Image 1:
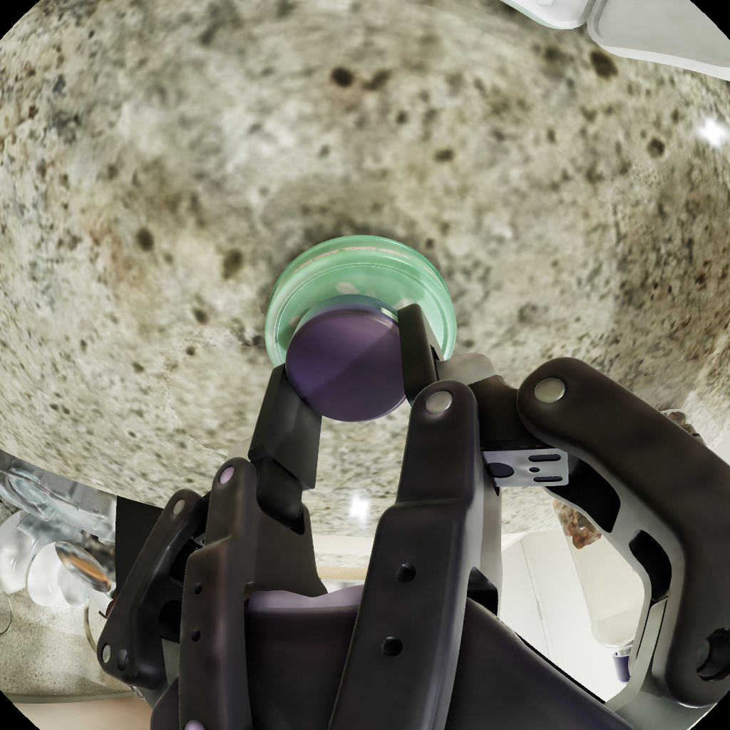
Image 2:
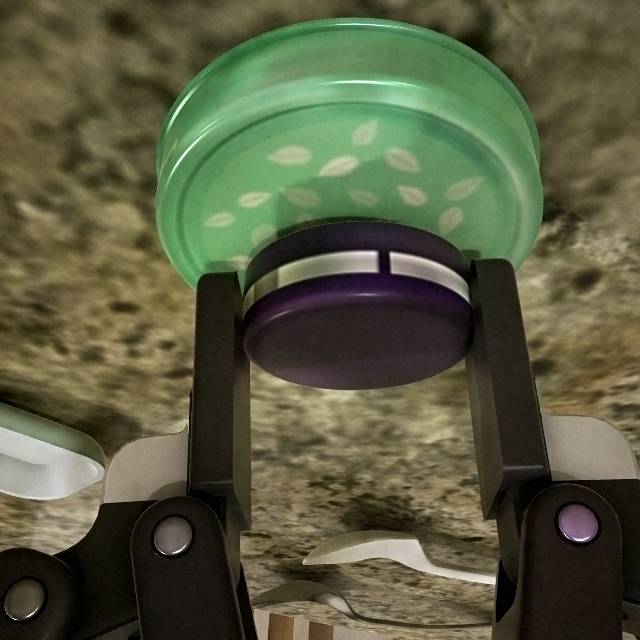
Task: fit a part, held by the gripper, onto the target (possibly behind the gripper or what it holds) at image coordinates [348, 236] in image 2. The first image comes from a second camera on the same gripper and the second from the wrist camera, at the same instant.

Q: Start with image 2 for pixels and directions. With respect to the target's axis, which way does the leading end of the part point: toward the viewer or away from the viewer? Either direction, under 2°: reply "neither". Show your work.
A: Leading end at (356, 280)
10 mm back along its center line: (358, 332)
If it were straight, that would be at (357, 327)
The difference has a component of 5.2 px away from the viewer
At about 3.29 px/mm, that's 5.2 / 3.29 = 1.6 mm
Its tail end leans asin(1.6 / 10) = 9° that way, so its leading end points toward the viewer
Answer: toward

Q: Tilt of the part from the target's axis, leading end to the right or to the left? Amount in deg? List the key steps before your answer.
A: Leading end at (356, 280)
10 mm back along its center line: (358, 332)
If it were straight, that would be at (357, 327)
The difference has a component of 0.3 px to the right
At about 5.89 px/mm, that's 0.3 / 5.89 = 0.1 mm
Its tail end leans asin(0.1 / 10) = 1° that way, so its leading end points to the left
Answer: left, 1°

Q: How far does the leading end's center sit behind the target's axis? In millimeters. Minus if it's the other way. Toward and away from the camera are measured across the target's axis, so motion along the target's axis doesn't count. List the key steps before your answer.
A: Image 2: leading end at (356, 280), target at (348, 236)
Image 1: leading end at (353, 350), target at (361, 343)
Let g be the gap along the axis, d the offset away from image 2's camera, and s the offset to the right in image 2
s ≈ 1.3 mm
In image 2 it looks 7.9 mm out along the axis: 0.75 g + 0.66 d = 7.9
In image 1 it looks 2.1 mm out along the axis: 0.59 g - 0.72 d + 0.36 s = 2.1
Solving: g = 7.3 mm, d = 3.7 mm
Answer: 3.7
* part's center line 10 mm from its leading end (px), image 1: (351, 367)
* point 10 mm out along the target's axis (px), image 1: (362, 362)
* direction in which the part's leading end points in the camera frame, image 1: [0.03, -0.53, 0.85]
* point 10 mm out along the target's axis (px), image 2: (349, 280)
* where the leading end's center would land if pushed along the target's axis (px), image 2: (355, 249)
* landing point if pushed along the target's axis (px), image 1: (352, 337)

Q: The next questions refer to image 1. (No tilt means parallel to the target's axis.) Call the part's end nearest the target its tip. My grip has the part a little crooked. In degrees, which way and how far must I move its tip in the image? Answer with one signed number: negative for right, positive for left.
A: 4°

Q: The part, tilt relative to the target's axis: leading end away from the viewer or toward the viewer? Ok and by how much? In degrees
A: away, 8°

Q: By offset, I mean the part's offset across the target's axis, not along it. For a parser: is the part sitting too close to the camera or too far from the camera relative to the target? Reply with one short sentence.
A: It is too close to the camera.

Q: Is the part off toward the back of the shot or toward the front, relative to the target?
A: Toward the front
